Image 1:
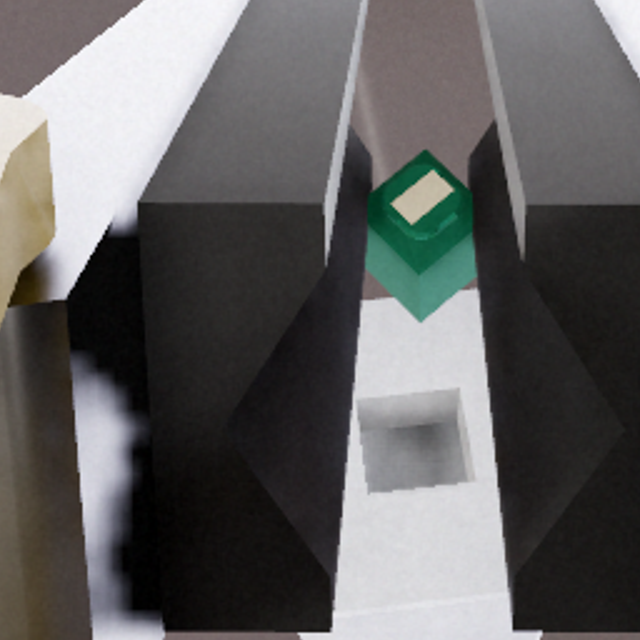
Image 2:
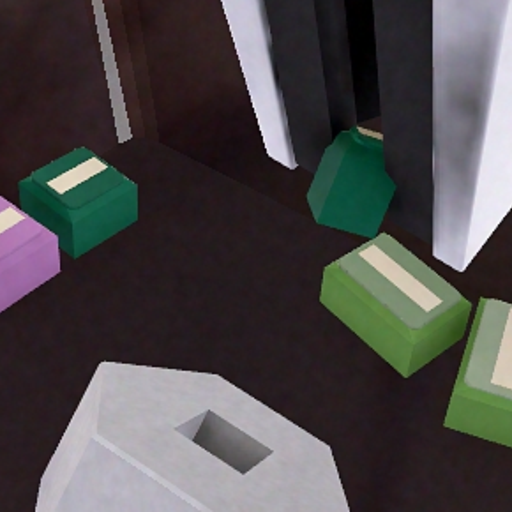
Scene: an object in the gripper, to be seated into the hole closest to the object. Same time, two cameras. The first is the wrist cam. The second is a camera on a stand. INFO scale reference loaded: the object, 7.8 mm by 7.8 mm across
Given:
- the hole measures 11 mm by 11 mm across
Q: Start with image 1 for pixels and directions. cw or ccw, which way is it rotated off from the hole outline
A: ccw
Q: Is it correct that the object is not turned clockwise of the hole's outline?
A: Yes
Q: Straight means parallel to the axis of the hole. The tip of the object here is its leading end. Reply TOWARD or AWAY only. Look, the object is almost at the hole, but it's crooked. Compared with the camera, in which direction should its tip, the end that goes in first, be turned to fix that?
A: TOWARD
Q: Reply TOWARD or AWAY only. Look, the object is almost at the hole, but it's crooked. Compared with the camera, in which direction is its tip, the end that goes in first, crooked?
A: AWAY
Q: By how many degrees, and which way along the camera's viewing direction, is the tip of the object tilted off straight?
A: 10° away from the camera
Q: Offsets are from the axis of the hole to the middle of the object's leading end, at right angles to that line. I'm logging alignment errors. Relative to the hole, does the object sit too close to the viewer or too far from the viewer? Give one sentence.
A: It sits too close to the viewer.
